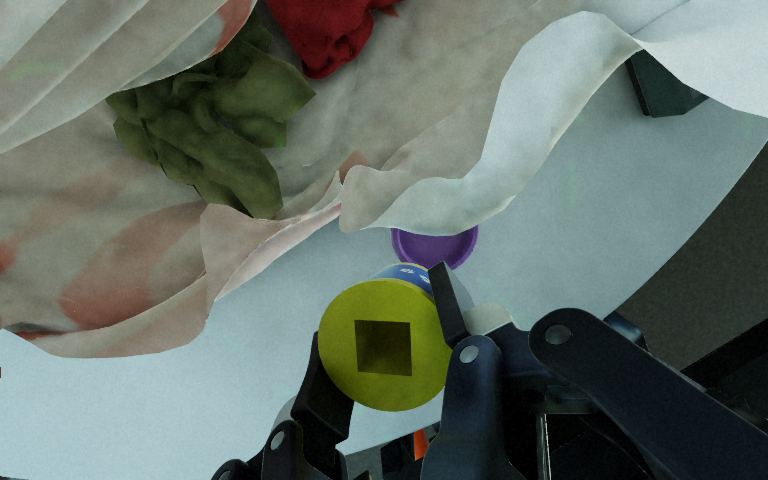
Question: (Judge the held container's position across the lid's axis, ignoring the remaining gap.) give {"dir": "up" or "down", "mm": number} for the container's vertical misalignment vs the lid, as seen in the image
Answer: {"dir": "down", "mm": 25}
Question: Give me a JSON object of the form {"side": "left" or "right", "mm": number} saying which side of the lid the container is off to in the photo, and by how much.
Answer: {"side": "left", "mm": 21}
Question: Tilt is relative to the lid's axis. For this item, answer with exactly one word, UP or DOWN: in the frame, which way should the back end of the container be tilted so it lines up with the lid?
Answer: DOWN
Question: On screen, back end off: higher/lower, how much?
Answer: Higher, 3°
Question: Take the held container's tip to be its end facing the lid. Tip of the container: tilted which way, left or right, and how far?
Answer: 17° to the right
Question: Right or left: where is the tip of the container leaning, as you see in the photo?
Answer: right
